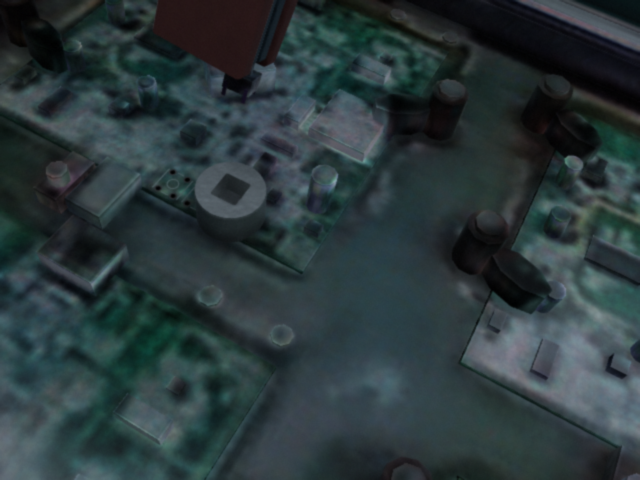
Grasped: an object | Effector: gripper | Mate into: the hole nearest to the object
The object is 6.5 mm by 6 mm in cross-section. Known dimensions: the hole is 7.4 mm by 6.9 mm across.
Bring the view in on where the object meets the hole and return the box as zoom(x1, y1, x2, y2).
zoom(160, 40, 360, 240)
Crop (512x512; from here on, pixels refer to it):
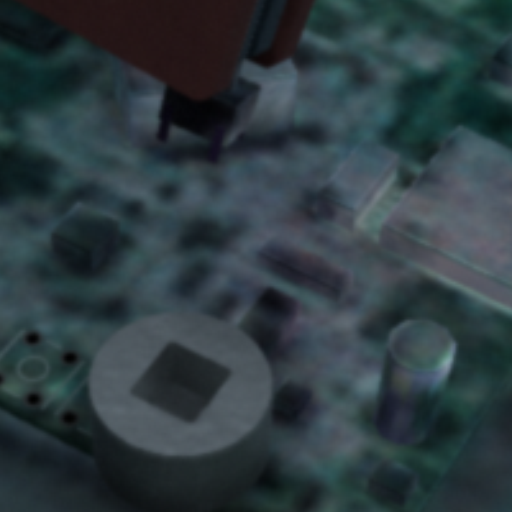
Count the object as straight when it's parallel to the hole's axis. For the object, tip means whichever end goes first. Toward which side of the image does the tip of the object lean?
Left
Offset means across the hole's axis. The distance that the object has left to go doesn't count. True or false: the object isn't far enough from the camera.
False
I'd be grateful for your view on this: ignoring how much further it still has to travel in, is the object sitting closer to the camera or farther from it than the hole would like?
farther
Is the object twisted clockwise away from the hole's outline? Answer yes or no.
No
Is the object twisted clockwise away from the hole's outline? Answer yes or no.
No
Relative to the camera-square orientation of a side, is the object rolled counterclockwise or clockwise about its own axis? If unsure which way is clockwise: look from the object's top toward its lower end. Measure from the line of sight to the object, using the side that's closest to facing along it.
Clockwise
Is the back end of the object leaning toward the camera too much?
No
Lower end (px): (200, 138)
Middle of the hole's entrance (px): (181, 381)
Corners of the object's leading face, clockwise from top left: (156, 138), (185, 114), (243, 138), (215, 163)
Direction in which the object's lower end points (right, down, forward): [-0.31, 0.77, 0.56]
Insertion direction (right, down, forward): [-0.11, 0.55, 0.83]
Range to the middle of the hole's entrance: 15.6 cm
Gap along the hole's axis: 24.8 mm
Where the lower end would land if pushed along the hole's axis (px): (200, 330)
